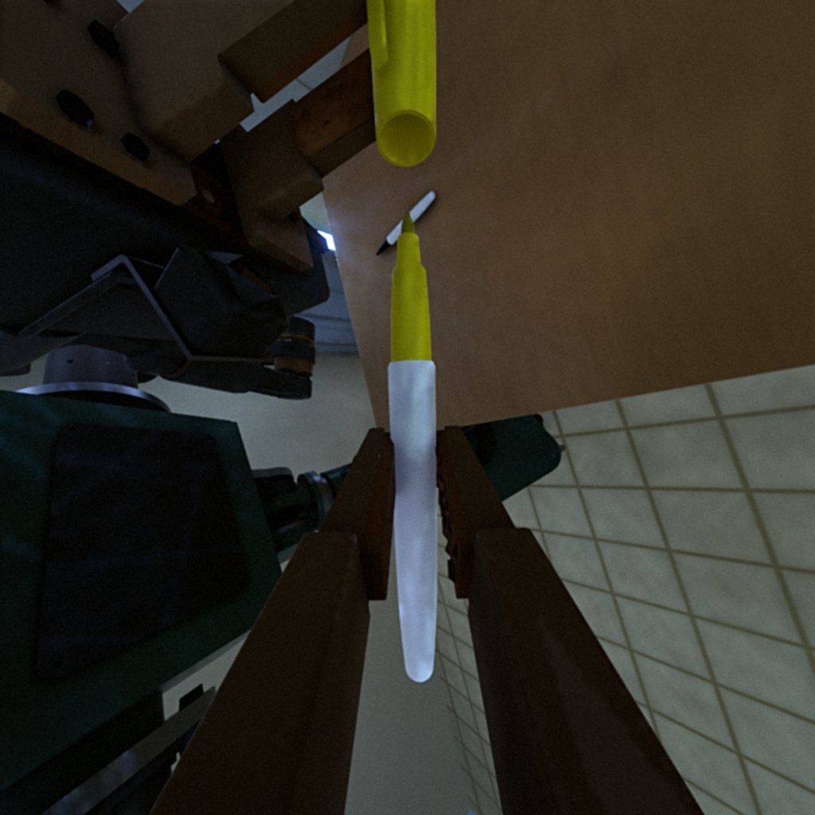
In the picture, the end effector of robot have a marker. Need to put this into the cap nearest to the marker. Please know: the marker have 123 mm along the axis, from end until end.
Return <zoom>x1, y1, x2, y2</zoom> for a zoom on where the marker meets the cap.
<zoom>260, 0, 550, 290</zoom>
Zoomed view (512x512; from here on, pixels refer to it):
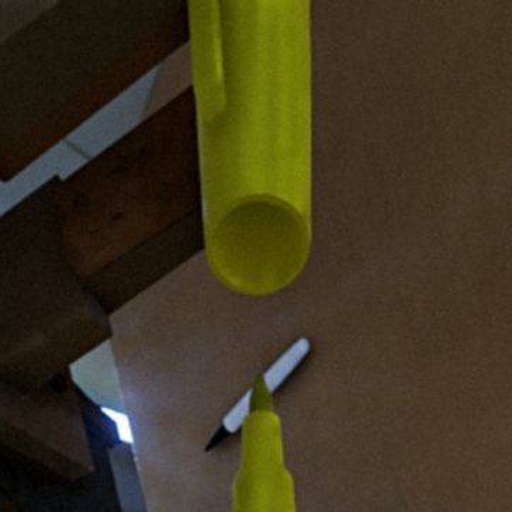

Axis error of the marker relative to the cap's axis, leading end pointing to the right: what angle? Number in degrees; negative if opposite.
0

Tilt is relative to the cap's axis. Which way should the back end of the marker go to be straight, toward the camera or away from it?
Away from the camera, by 3°.

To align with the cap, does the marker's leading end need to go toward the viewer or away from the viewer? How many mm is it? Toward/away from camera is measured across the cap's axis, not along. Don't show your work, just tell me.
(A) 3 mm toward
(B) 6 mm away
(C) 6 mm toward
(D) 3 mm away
A
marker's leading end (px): (259, 376)
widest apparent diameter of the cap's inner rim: 92 px
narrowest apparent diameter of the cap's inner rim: 88 px
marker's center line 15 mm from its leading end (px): (262, 490)
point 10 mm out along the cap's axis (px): (260, 339)
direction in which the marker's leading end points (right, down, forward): [-0.03, -1.00, -0.09]
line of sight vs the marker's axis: 56 degrees
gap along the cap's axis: 12 mm
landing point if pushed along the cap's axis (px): (256, 273)
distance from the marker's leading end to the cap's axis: 3 mm
